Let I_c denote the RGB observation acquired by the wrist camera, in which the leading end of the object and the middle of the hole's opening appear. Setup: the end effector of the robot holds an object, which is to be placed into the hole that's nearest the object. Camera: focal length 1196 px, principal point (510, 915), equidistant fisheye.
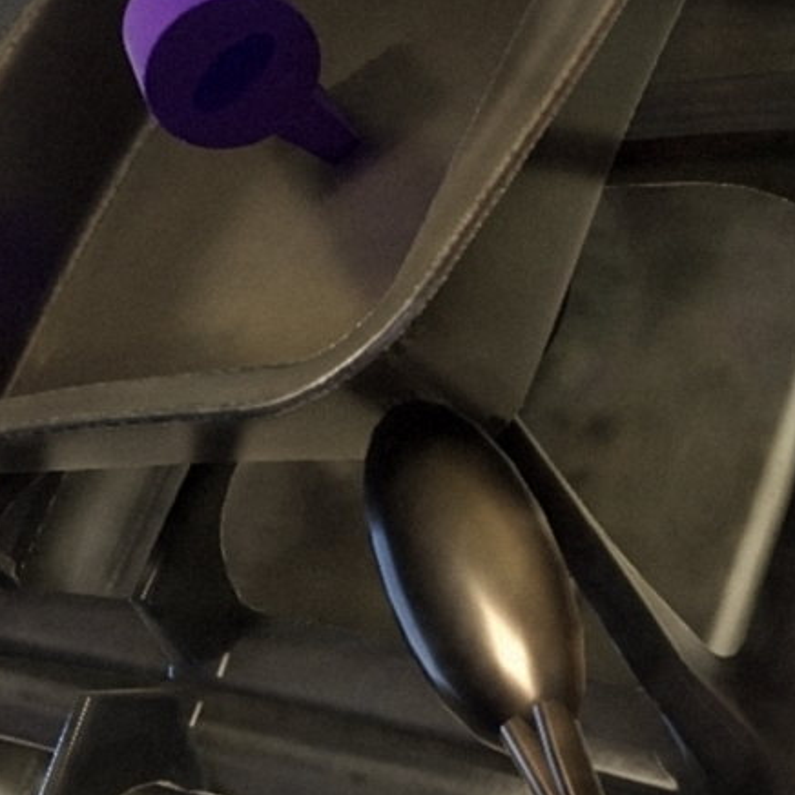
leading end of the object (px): (390, 410)
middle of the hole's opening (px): (233, 73)
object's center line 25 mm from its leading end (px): (450, 532)
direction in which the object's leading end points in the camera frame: [-0.35, -0.84, 0.42]
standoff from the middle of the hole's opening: 124 mm
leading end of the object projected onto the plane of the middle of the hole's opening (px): (219, 81)
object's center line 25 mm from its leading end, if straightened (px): (451, 533)
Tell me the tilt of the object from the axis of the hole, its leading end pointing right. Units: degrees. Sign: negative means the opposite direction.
0
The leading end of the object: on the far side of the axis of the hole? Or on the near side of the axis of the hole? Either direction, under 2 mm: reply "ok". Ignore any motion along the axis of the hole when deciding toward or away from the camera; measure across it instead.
ok
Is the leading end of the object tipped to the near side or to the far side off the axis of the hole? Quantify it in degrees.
0°
